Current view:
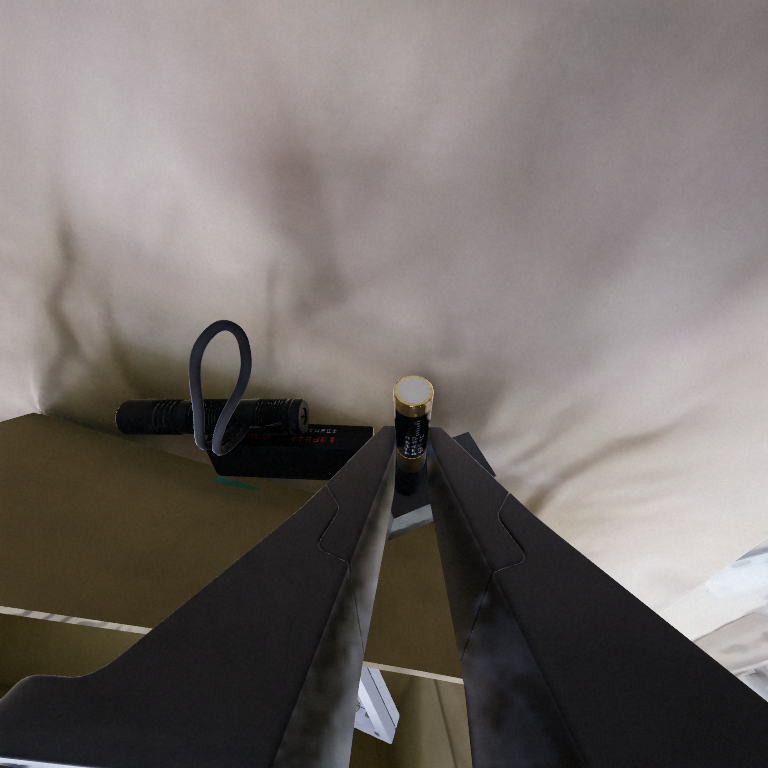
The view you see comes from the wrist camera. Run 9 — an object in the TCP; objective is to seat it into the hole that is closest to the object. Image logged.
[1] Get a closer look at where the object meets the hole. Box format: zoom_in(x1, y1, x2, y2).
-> zoom_in(330, 410, 450, 530)
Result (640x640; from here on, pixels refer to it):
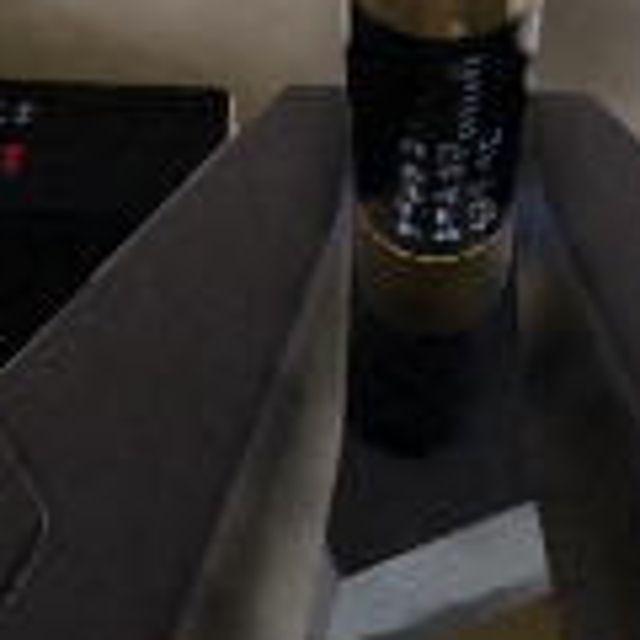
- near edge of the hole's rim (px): (386, 452)
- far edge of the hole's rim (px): (429, 307)
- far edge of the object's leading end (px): (450, 207)
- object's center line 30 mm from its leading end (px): (438, 51)
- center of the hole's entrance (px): (408, 377)
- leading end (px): (430, 272)
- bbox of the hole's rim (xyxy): [330, 302, 486, 457]
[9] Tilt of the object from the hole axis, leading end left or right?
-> right
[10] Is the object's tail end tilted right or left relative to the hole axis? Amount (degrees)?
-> left, 6 degrees
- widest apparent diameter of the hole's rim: 160 px
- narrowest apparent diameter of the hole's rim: 149 px
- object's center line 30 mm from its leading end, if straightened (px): (496, 50)
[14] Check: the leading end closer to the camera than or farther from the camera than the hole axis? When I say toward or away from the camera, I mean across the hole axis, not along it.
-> farther
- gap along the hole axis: 8.5 mm
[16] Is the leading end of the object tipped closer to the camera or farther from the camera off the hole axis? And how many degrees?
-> farther, 2 degrees
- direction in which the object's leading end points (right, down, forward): [0.06, 0.61, 0.79]
